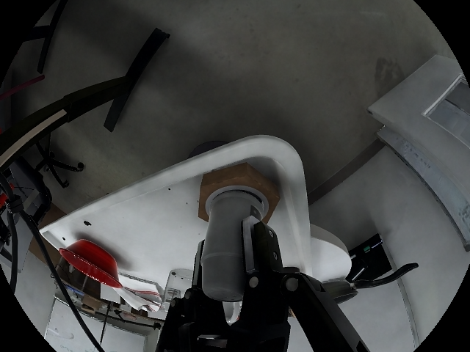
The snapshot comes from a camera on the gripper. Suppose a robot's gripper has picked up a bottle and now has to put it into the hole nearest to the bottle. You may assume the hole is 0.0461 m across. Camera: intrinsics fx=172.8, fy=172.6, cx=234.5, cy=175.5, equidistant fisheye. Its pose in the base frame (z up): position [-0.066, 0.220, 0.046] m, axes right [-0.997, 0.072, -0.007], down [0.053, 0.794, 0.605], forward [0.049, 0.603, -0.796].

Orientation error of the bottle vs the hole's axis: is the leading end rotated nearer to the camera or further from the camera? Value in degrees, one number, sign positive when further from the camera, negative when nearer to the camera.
5.5
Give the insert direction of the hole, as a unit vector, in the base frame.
[0.00, 0.00, -1.00]
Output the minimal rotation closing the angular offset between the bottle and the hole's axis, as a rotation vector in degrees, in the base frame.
[-6, -4, 0]
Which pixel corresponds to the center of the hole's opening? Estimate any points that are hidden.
(237, 209)
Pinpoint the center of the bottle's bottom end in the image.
(236, 212)
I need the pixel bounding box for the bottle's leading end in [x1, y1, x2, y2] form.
[209, 190, 263, 229]
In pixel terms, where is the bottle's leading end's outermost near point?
(236, 190)
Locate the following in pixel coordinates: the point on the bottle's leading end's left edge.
(209, 210)
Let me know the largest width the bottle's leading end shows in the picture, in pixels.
54 px
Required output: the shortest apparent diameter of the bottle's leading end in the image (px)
39 px
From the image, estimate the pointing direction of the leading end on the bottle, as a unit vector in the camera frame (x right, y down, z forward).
[0.09, -0.52, 0.85]
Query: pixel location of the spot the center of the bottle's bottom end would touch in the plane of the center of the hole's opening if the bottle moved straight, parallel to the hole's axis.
(236, 208)
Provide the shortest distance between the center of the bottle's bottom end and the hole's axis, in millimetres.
1.1 mm
